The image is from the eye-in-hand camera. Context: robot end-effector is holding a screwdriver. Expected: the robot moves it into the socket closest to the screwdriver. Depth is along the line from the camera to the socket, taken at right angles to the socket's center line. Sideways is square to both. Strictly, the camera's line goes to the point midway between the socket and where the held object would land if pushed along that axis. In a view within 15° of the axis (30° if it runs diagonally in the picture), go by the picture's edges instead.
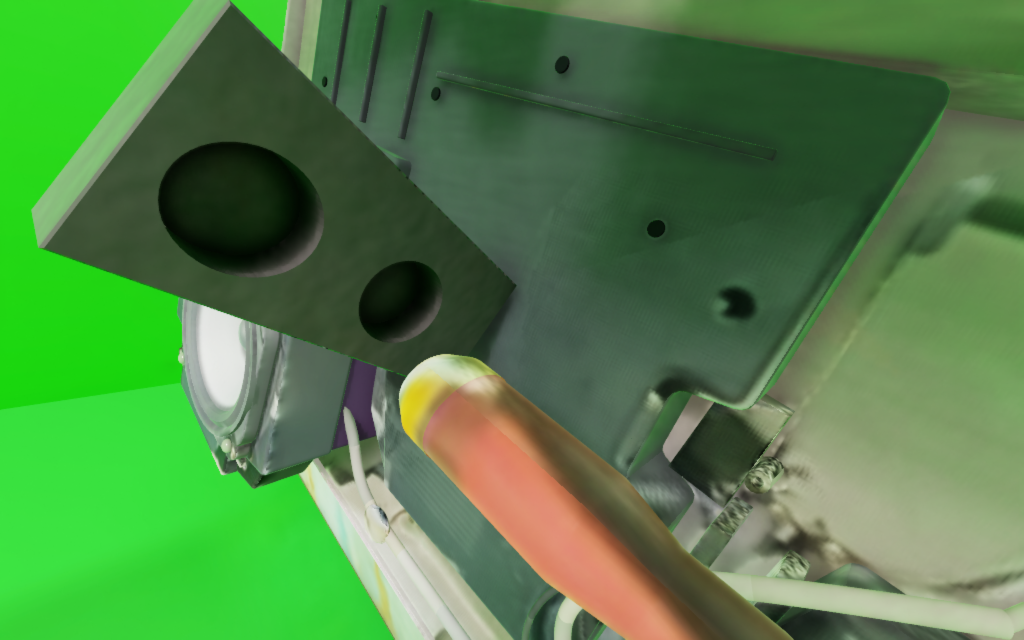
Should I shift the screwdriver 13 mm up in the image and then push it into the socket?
Not yet. Tilt the screwdriver's back end 2° toward the camera, pivoting on its leading end. Then make that move, and guide it straight in.
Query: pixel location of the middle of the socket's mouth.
(404, 303)
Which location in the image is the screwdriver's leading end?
(431, 383)
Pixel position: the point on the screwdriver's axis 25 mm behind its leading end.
(488, 439)
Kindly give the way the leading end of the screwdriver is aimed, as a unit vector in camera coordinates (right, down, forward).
[-0.70, -0.50, 0.52]
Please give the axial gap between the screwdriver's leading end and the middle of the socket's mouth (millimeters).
31 mm
